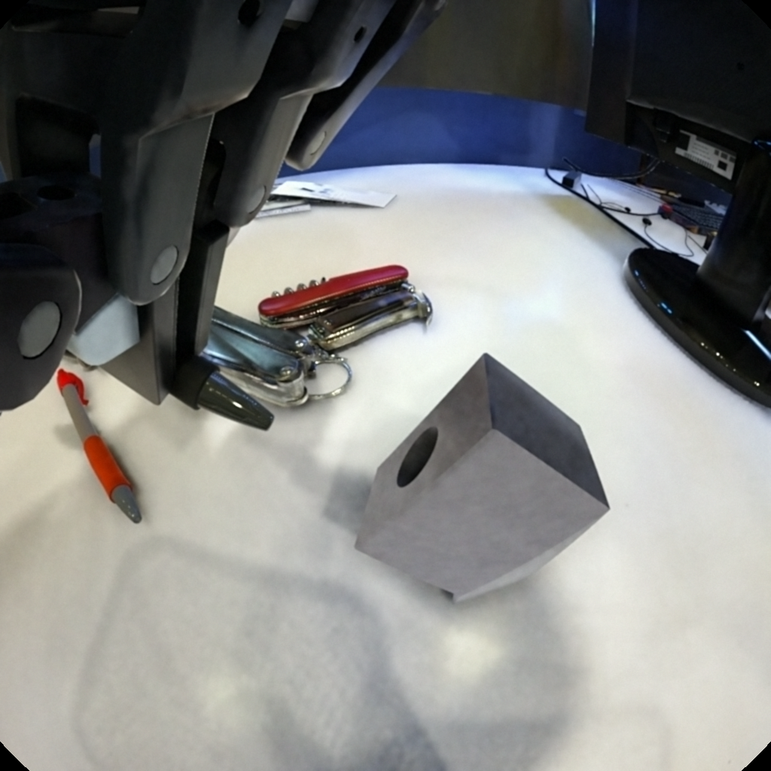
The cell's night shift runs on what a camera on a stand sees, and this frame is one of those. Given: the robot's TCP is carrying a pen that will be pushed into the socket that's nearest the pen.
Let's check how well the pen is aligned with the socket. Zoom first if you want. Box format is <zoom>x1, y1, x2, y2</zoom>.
<zoom>150, 260, 590, 700</zoom>
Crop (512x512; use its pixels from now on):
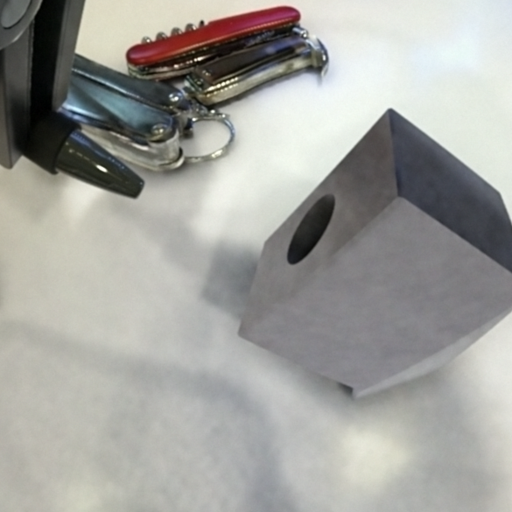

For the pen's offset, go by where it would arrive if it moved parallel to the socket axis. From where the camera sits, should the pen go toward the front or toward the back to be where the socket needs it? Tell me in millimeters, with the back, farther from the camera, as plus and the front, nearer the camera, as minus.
-2.6 mm

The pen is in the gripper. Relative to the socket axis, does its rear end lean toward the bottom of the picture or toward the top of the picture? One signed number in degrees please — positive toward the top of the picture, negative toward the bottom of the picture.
-4

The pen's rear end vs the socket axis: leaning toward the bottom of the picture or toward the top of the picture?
Down
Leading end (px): x=141, y=191
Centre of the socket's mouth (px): x=310, y=228
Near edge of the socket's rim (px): x=324, y=233
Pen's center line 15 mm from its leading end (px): x=76, y=154
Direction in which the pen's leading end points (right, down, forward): [0.87, 0.47, 0.15]
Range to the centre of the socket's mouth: 8.5 cm
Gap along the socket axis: 32.1 mm
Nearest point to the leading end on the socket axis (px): x=171, y=142
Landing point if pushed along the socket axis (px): x=279, y=273
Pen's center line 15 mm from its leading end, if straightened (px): x=79, y=149
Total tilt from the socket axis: 4°
